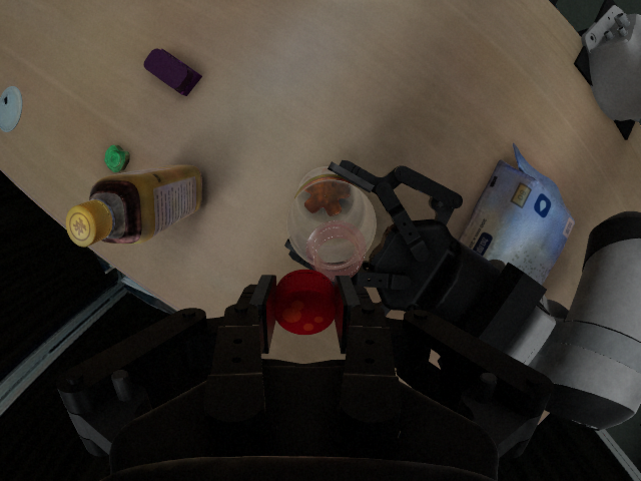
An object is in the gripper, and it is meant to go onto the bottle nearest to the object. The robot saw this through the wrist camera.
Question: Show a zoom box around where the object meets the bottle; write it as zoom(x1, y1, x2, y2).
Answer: zoom(220, 200, 390, 370)
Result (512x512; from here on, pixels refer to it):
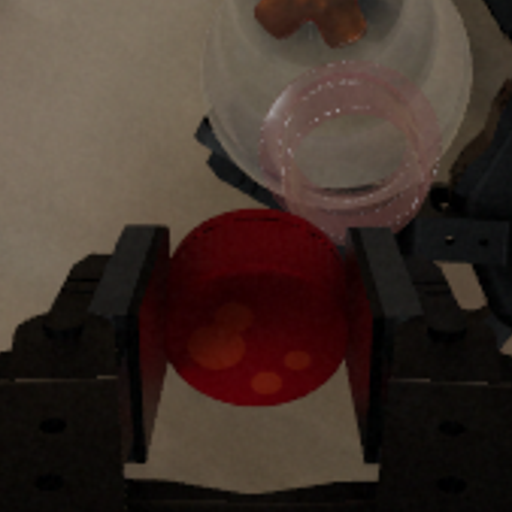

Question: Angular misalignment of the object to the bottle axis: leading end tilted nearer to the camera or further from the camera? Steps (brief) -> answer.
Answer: If it were straight, the object would be seen about 25° from end-on
It's seen about 37° from end-on
Its rear end leans 37 - 25 = 12° further from the camera, so its leading end points nearer to the camera
So: nearer

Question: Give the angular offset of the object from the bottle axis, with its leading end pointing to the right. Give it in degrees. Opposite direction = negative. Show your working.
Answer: Leading end at (256, 282)
10 mm back along its center line: (256, 320)
If it were straight, that would be at (255, 309)
The difference has a component of 0.0 px to the right
At about 6.42 px/mm, that's 0.0 / 6.42 = 0.0 mm
Its rear end leans asin(0.0 / 10) = 0° that way
So: 0

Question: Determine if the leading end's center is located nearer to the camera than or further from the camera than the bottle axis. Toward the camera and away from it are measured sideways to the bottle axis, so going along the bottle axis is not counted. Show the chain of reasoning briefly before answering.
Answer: Leading end at (256, 282), bottle at (355, 178)
Gap along the axis ≈ 6.5 mm
Pushed straight on, it lands at (257, 265)
Its miss has a component of 79.0 px further from the camera
Scale that way ≈ 5.52 px/mm
Offset = 79.0 / 5.52 = 14.3 mm
So: further
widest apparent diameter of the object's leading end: 178 px
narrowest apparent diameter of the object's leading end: 141 px
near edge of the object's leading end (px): (247, 207)
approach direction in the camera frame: [-0.03, -0.28, 0.96]
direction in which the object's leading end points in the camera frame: [-0.04, -0.47, 0.88]
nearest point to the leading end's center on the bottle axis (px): (358, 191)
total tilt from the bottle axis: 12°
